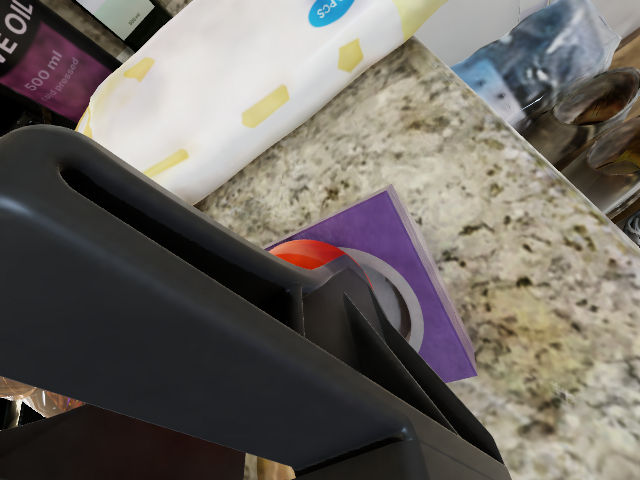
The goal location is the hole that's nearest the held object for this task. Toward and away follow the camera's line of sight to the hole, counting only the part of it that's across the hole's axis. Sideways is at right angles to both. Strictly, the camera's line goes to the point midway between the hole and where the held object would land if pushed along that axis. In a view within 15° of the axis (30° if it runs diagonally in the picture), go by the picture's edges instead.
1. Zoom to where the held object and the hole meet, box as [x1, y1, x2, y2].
[150, 110, 520, 480]
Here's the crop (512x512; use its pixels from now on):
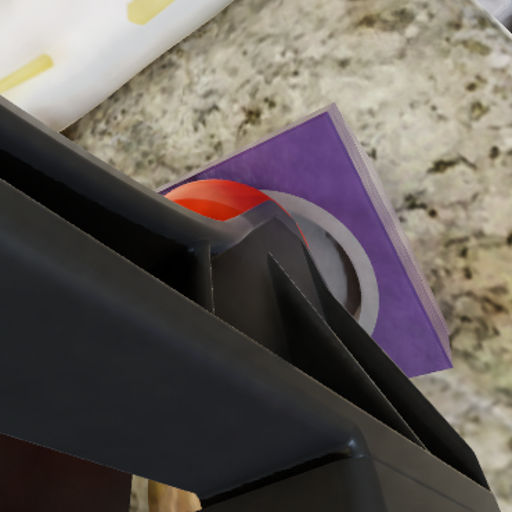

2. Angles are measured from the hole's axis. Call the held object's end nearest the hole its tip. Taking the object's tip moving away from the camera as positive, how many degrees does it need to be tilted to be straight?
-4°

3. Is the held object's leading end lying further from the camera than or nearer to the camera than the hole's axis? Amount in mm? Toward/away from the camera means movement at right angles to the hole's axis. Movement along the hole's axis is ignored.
nearer, 1.5 mm

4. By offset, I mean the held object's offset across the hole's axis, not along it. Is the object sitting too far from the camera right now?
No
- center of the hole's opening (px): (267, 291)
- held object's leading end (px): (221, 268)
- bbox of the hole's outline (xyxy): [183, 206, 361, 370]
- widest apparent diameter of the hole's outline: 185 px
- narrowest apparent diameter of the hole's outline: 156 px
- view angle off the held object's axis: 29 degrees
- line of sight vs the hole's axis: 32 degrees
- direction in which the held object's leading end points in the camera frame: [0.26, -0.23, 0.94]
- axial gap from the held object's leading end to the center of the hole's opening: 4.9 mm
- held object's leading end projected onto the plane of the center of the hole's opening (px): (226, 261)
